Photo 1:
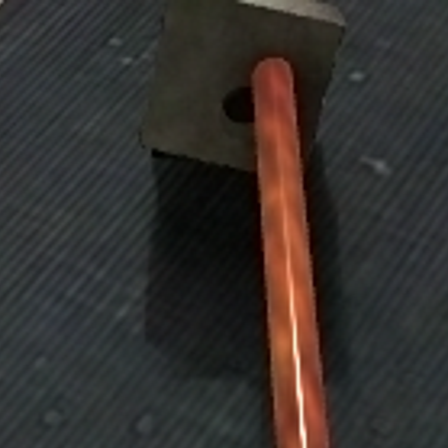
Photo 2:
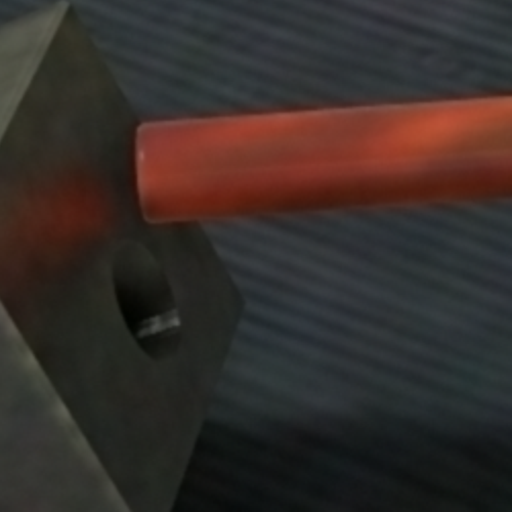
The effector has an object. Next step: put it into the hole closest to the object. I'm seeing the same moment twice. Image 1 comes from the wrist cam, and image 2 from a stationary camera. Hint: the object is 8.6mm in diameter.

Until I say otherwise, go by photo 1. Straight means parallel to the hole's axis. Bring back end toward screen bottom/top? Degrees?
Toward screen top, 23°
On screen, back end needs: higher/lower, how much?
Higher, 23°
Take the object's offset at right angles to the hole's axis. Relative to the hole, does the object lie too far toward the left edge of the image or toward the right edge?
It lies too far toward the right edge.
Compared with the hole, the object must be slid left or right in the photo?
Left
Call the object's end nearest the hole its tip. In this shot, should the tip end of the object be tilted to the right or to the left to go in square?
It should be tilted to the right.
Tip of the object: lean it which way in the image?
Right
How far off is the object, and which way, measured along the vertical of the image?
9 mm toward the top
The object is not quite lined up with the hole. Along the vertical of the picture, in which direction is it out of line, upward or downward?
Upward
